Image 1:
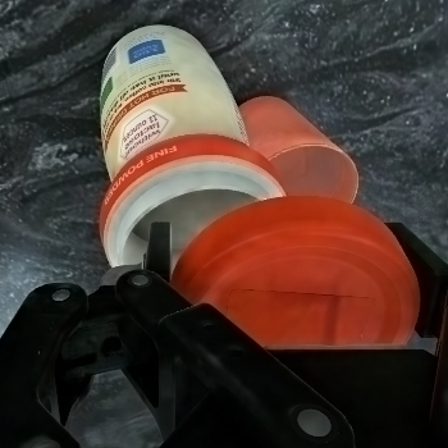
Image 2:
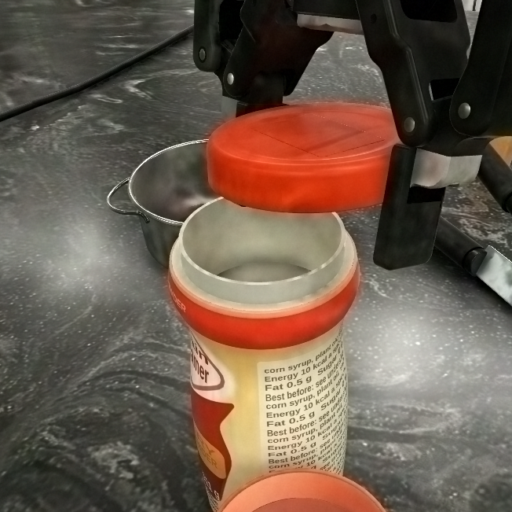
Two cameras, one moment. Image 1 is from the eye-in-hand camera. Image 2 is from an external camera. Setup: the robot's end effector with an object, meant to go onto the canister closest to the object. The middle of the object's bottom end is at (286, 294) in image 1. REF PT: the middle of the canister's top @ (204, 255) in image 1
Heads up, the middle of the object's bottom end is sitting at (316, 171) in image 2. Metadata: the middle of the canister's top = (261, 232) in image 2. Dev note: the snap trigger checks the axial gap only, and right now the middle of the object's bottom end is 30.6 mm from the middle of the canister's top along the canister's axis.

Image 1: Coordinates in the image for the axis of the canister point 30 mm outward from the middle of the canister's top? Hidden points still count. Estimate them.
(222, 320)
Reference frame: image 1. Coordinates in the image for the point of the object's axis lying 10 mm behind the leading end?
(292, 318)
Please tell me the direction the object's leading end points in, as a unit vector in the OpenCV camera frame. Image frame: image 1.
[-0.03, -0.52, 0.86]
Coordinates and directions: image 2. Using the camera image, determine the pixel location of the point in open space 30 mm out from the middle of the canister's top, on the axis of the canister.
(259, 160)
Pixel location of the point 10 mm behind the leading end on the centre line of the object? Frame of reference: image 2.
(315, 142)
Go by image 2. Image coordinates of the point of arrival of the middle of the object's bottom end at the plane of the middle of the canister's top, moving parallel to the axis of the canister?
(314, 246)
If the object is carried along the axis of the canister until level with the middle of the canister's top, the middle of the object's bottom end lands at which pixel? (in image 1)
(258, 231)
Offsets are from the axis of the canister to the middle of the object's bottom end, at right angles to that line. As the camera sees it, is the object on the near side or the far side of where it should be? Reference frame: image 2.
the near side
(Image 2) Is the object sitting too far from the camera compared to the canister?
No
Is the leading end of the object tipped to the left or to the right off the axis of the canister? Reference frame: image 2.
right
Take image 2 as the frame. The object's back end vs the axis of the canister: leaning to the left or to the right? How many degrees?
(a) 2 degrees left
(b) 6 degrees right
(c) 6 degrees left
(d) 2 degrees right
a
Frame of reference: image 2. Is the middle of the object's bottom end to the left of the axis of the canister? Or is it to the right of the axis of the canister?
right
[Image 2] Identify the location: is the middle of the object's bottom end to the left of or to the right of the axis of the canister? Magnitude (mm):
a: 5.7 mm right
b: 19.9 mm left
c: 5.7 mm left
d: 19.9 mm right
d
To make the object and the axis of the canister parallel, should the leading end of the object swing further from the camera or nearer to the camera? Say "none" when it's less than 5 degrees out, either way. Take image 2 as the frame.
further
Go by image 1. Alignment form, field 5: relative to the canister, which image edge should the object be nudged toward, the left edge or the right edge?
Left edge
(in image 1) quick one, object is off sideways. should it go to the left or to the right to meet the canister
to the left
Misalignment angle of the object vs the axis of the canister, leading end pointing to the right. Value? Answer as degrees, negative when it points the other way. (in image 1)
7
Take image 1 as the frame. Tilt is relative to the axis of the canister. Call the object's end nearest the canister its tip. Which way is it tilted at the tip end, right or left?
right
